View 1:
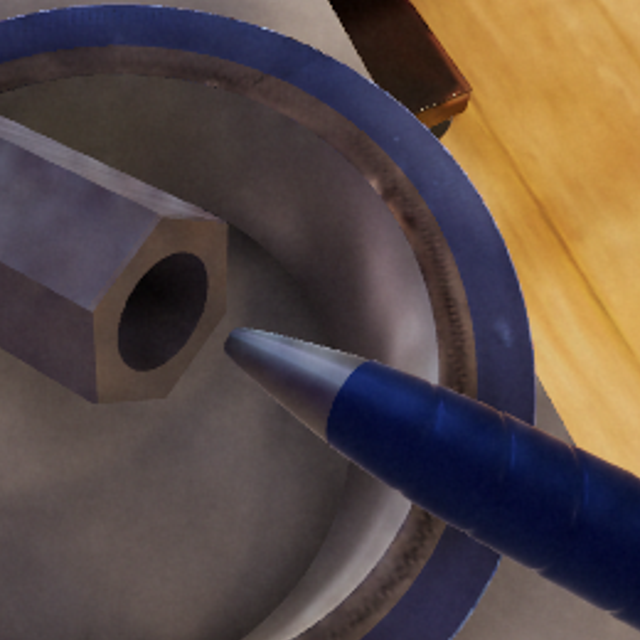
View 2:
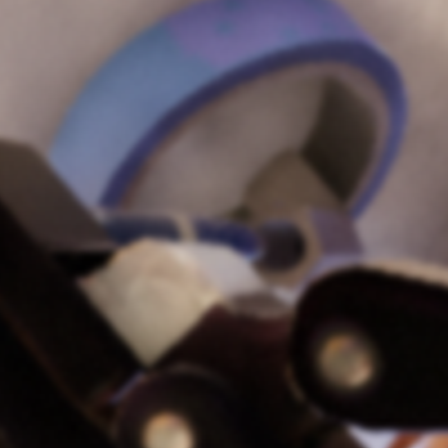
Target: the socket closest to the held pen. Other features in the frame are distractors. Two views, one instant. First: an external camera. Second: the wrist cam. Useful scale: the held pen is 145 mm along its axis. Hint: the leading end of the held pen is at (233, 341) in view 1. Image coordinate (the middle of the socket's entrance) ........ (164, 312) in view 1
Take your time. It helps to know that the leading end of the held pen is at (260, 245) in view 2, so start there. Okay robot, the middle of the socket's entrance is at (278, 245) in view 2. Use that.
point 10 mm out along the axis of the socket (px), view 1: (244, 354)
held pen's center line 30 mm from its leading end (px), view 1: (512, 487)
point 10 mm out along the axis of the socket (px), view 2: (264, 245)
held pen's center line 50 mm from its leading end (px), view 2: (167, 243)
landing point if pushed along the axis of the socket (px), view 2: (271, 245)
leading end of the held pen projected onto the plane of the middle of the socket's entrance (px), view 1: (175, 310)
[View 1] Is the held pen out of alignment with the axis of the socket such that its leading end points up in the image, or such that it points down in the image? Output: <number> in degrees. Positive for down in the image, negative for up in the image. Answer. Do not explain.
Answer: 0
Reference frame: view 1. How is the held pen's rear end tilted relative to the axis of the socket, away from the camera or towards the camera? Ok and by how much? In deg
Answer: 0 deg
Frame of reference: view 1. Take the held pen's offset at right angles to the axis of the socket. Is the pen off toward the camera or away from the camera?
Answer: away from the camera
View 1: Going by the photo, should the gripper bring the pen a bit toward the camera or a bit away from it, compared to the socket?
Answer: A bit toward the camera, 1.6 mm.
